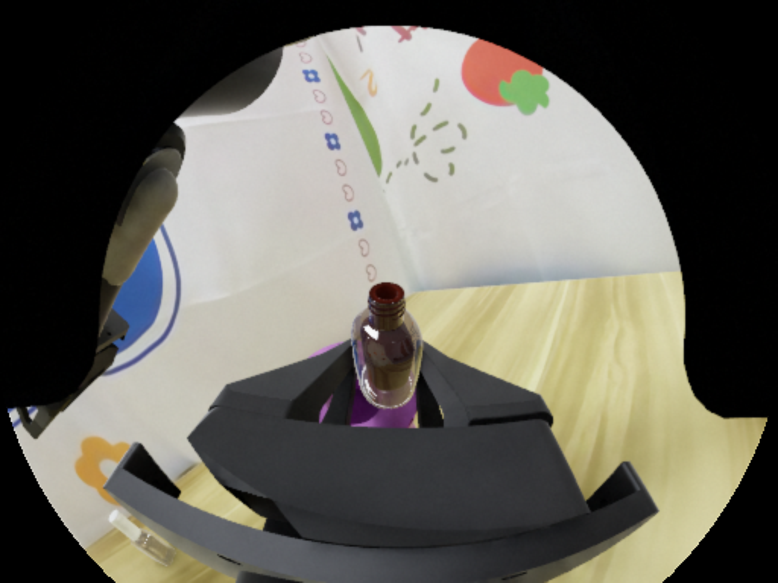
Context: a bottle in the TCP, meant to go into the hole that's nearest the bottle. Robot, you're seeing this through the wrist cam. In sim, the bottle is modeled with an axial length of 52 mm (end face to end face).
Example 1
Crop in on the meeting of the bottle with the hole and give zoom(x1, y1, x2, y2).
zoom(280, 280, 480, 480)
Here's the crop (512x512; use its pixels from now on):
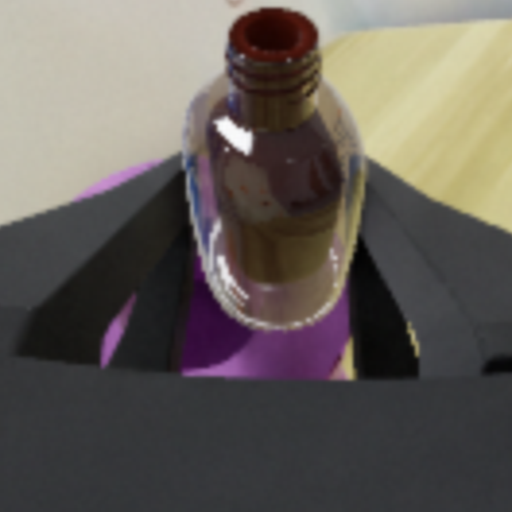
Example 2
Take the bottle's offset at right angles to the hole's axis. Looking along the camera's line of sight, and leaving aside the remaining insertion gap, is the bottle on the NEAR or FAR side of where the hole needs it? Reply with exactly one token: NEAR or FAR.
NEAR
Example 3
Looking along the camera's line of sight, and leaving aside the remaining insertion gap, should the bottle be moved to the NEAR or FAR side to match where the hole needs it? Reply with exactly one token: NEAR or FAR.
FAR
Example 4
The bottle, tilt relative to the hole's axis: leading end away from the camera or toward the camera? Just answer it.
Toward
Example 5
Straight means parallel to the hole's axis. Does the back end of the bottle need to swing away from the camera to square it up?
No
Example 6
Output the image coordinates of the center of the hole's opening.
(184, 288)
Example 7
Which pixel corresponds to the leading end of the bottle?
(271, 259)
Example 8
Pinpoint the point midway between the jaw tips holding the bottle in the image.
(273, 182)
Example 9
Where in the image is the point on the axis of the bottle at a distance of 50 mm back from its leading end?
(273, 47)
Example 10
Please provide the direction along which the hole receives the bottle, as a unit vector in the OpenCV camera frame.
[-0.01, 0.74, 0.67]
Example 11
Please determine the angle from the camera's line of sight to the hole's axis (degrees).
27 degrees
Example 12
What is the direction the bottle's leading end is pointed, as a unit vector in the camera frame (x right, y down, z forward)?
[-0.01, 0.79, 0.61]
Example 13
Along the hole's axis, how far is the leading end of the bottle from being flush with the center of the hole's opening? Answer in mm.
13.5 mm
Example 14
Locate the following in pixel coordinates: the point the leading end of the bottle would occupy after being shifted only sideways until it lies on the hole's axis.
(177, 255)
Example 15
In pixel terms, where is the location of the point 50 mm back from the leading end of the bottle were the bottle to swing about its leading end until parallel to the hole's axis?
(272, 68)
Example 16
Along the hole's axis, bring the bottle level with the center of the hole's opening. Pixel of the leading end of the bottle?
(271, 291)
